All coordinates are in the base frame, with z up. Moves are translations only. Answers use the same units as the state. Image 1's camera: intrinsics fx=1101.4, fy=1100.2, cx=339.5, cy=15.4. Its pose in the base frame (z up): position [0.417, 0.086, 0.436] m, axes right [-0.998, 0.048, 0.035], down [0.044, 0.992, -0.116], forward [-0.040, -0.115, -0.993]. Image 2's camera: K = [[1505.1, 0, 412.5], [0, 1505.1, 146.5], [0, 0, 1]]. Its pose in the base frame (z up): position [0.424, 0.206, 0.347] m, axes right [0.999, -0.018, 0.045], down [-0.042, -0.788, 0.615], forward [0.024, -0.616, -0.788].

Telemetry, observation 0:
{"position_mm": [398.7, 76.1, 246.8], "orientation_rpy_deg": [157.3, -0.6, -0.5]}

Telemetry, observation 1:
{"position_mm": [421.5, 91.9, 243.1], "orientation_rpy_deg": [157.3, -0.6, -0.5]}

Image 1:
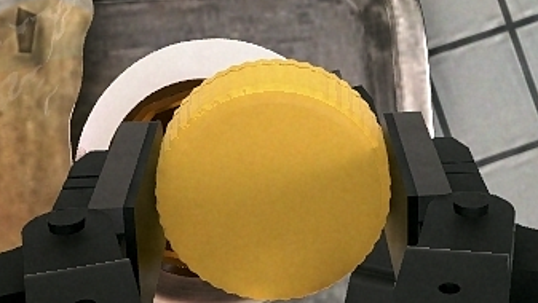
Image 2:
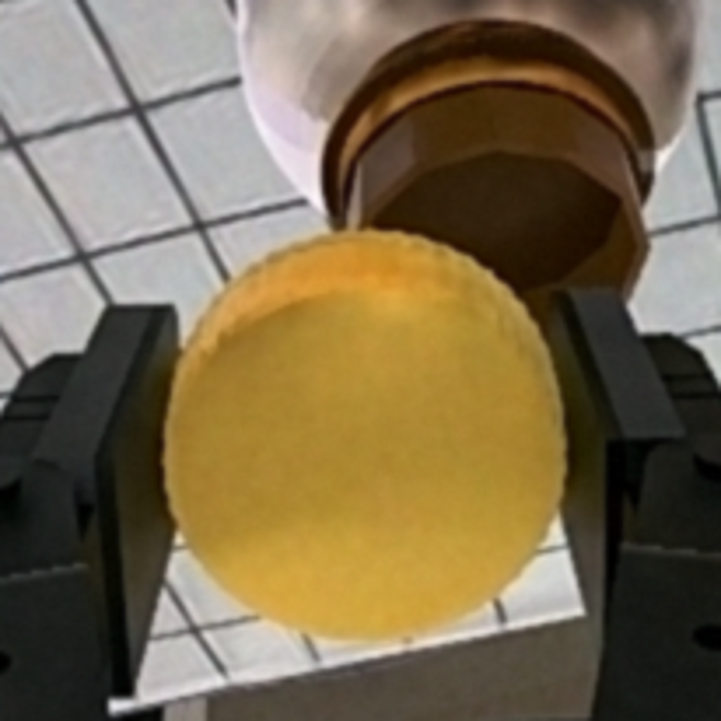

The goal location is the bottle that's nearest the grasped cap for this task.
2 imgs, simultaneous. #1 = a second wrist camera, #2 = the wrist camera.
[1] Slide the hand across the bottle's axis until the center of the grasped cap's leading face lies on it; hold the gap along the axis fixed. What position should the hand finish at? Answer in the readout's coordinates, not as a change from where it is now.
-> [437.1, 94.0, 243.1]

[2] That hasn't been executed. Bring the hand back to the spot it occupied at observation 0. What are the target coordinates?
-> [398.7, 76.1, 246.8]
